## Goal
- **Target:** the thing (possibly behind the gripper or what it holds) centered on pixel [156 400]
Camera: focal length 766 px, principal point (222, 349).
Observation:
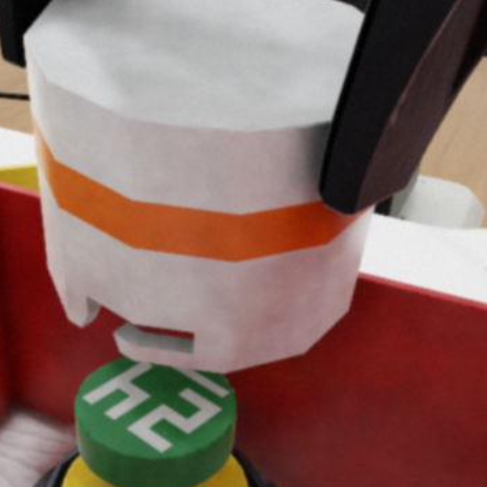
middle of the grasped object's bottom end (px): (203, 265)
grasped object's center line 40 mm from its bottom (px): (216, 85)
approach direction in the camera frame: [-0.06, 0.80, 0.59]
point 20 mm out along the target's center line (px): (157, 319)
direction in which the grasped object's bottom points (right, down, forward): [-0.07, 0.72, 0.69]
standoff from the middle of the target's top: 19.7 mm
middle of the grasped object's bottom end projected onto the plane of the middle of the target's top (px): (199, 341)

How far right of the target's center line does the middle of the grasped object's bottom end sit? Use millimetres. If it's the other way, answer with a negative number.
8.7

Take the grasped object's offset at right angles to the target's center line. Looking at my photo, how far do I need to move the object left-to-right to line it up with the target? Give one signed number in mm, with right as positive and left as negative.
-8.7 mm

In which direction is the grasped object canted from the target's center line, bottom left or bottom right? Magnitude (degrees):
left, 1°

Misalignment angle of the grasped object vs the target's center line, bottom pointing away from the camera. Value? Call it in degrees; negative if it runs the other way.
8

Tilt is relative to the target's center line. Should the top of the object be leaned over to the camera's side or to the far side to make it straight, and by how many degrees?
To the far side, 8 degrees.

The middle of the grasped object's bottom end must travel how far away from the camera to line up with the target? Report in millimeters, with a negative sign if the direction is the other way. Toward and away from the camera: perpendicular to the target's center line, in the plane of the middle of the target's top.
-21.1

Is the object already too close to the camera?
No
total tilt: 8°
